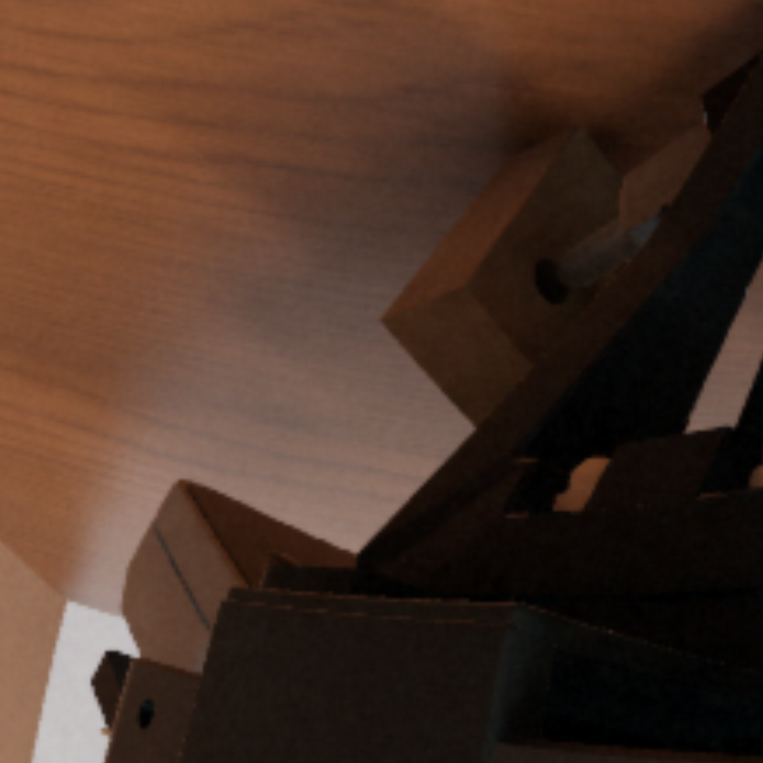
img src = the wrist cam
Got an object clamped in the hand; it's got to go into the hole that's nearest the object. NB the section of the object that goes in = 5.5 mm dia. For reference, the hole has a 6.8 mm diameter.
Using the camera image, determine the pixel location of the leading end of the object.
x=562, y=278
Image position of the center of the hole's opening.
x=551, y=281
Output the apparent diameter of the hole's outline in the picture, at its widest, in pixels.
49 px
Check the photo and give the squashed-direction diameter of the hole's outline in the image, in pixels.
31 px
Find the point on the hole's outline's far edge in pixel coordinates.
x=566, y=275
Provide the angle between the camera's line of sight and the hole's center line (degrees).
50.3°
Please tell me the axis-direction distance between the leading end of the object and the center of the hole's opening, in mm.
0.6 mm
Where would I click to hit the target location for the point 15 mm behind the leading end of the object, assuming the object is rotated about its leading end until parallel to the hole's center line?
x=644, y=244
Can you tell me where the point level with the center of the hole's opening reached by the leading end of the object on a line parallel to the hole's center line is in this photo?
x=558, y=280
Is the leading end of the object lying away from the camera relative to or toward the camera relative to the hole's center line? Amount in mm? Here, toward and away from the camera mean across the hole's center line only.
Away, 1.6 mm
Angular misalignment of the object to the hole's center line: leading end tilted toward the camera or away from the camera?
Toward
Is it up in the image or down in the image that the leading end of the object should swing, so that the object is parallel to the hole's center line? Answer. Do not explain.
Up
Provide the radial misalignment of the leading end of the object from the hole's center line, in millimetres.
1.6 mm
